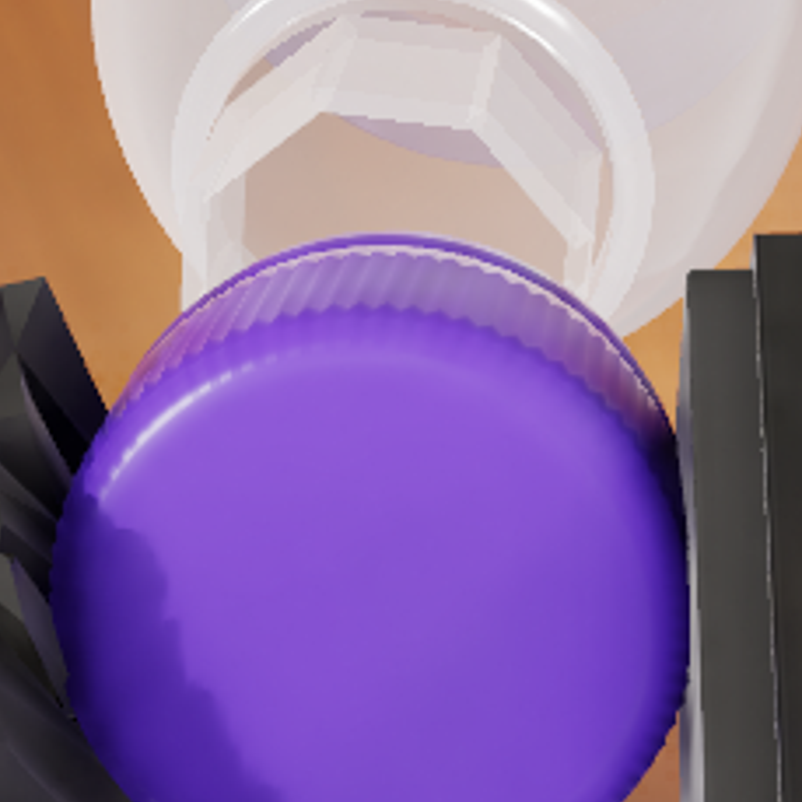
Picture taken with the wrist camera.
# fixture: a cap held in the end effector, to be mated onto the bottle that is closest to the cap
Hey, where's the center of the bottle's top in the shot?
[384, 288]

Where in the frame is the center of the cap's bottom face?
[397, 504]

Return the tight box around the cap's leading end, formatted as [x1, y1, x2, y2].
[110, 226, 681, 760]

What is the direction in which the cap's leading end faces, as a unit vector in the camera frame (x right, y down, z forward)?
[-0.01, -0.33, 0.95]

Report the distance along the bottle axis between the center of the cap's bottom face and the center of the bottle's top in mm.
15.1 mm

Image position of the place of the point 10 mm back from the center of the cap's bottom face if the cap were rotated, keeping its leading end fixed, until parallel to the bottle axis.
[374, 608]

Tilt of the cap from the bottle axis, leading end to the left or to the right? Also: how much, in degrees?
Left, 0.1°

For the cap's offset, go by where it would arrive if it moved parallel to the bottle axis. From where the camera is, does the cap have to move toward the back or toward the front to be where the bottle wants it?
front

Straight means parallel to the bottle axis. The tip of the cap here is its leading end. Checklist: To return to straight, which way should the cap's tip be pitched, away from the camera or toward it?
The tip should be pitched 9.7° toward the camera.

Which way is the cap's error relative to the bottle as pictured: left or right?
Right
